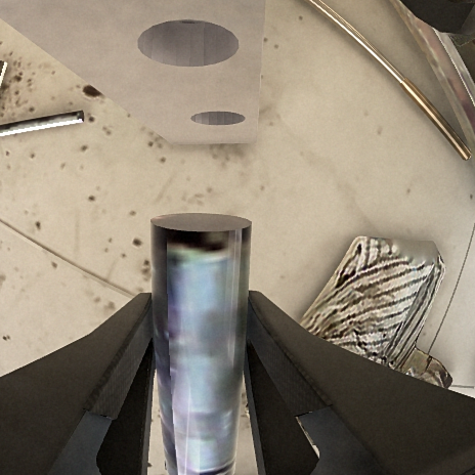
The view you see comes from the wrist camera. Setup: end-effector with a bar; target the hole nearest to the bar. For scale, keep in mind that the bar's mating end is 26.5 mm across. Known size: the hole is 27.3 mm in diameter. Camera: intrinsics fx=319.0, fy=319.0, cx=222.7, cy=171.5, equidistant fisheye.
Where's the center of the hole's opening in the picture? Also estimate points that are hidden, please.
(188, 46)
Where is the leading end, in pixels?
(201, 220)
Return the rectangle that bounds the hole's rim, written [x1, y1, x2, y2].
[137, 19, 239, 66]
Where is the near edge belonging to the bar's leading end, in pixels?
(202, 231)
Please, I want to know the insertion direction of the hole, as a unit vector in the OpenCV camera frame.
[0.00, -1.00, 0.09]
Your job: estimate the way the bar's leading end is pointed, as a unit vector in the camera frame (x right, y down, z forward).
[0.03, -1.00, -0.03]
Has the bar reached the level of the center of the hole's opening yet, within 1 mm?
No
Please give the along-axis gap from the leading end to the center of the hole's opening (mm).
46.4 mm
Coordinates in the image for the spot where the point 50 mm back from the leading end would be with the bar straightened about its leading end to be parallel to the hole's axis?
(203, 386)
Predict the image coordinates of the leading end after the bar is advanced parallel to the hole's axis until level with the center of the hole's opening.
(202, 55)
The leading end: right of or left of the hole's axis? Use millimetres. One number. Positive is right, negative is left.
4.2
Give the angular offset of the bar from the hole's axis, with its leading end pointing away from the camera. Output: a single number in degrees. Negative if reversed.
-7
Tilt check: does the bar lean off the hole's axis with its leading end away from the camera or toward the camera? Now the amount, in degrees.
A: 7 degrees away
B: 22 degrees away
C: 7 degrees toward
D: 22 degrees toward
C
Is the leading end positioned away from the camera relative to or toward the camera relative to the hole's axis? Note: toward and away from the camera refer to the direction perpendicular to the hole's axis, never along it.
Away
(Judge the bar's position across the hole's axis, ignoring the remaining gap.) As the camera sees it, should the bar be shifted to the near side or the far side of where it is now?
the near side
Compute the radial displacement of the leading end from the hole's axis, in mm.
7.1 mm
